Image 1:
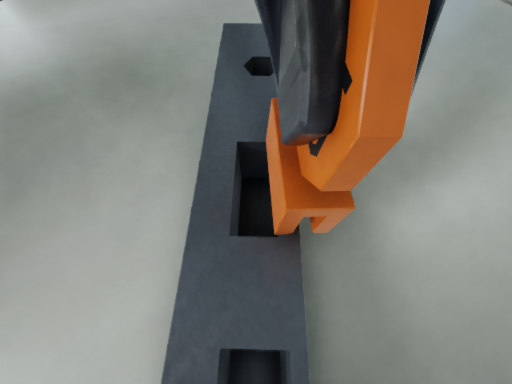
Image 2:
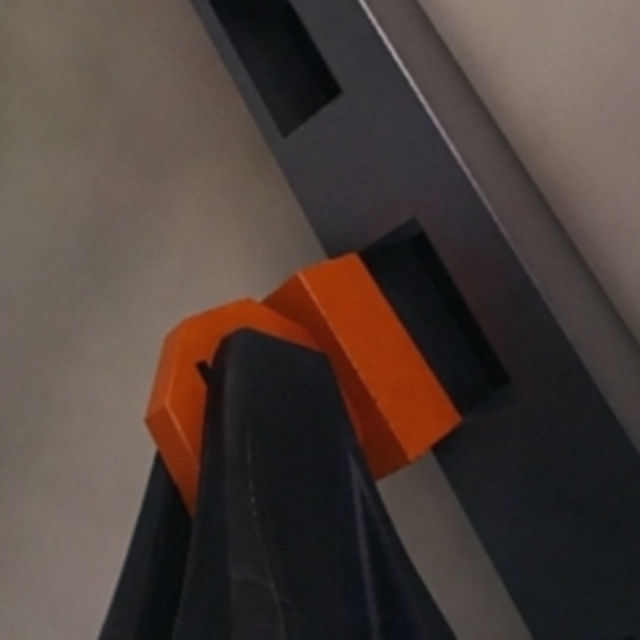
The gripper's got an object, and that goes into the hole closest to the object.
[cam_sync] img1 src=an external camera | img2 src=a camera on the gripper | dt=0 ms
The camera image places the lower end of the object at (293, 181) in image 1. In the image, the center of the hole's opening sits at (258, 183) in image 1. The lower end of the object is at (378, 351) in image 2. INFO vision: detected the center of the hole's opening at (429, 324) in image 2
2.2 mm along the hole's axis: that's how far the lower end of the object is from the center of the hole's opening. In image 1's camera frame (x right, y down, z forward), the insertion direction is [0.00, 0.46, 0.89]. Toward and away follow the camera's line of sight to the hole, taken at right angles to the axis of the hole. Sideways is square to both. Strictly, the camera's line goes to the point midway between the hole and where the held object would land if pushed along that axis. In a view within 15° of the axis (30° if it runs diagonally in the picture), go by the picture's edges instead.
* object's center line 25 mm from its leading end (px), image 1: (312, 135)
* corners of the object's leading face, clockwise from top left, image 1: (265, 140), (308, 139), (327, 233), (274, 234)
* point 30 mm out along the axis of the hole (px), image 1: (259, 127)
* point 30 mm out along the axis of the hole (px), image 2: (358, 364)
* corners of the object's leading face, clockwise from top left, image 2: (304, 292), (356, 251), (463, 420), (401, 453)
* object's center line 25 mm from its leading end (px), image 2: (310, 389)
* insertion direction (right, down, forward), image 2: [0.58, -0.05, 0.81]
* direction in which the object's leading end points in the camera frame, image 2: [0.62, -0.08, 0.78]
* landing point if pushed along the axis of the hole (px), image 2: (383, 349)
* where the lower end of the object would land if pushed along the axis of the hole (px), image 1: (292, 184)

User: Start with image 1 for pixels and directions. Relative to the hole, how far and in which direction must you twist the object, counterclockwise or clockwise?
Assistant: Twist it 4.4° clockwise.

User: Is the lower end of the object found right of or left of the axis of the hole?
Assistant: right

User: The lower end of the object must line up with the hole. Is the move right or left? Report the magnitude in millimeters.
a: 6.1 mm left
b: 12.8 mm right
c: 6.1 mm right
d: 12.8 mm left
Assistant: d

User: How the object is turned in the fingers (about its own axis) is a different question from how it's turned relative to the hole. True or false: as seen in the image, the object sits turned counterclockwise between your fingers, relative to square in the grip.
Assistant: True

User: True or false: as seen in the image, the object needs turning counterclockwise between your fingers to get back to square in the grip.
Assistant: False
